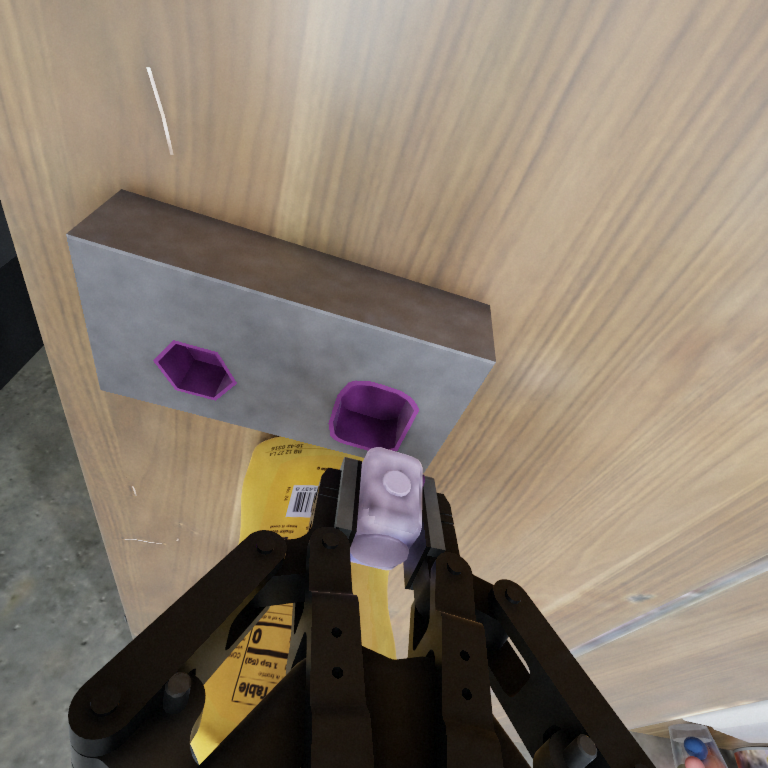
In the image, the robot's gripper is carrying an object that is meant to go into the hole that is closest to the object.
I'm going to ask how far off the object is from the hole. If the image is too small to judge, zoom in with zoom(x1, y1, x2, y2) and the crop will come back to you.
zoom(230, 330, 510, 610)
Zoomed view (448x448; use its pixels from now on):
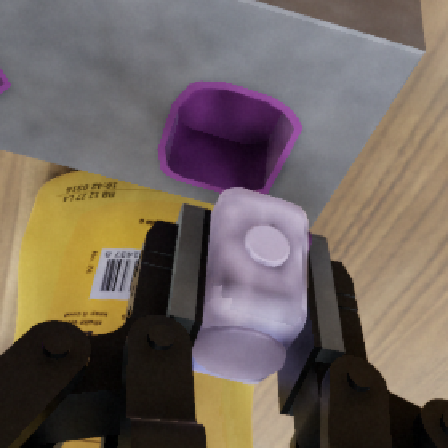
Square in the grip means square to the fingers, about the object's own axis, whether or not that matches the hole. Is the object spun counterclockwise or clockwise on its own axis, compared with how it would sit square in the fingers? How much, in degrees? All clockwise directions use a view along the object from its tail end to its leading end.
Clockwise, 1°
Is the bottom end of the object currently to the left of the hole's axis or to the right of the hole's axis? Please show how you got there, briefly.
Leading end at [248, 227], hole at [226, 143]
Gap along the axis ≈ 24.3 mm
Pushed straight in, it lands at [257, 152]
Its miss has a component of 32.3 px right
Scale that way ≈ 3.71 px/mm
Offset = 32.3 / 3.71 = 8.7 mm
=> Right
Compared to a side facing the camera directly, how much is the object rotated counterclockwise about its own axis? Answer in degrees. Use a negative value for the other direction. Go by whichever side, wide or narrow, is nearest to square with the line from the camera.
-15
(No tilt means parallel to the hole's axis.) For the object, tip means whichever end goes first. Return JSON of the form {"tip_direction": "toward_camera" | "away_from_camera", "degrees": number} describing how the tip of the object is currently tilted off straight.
{"tip_direction": "away_from_camera", "degrees": 3}
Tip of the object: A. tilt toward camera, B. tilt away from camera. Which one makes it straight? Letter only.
A
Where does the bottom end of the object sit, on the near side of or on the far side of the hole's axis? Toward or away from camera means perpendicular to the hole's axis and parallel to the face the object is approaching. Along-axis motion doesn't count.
Far side
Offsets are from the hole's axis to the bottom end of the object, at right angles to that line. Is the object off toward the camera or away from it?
away
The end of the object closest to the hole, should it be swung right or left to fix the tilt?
It should be swung right.
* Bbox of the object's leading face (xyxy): [194, 179, 307, 269]
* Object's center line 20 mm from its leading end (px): [243, 298]
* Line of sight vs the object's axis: 52°
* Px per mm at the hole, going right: 3.7
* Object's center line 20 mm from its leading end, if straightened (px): [240, 300]
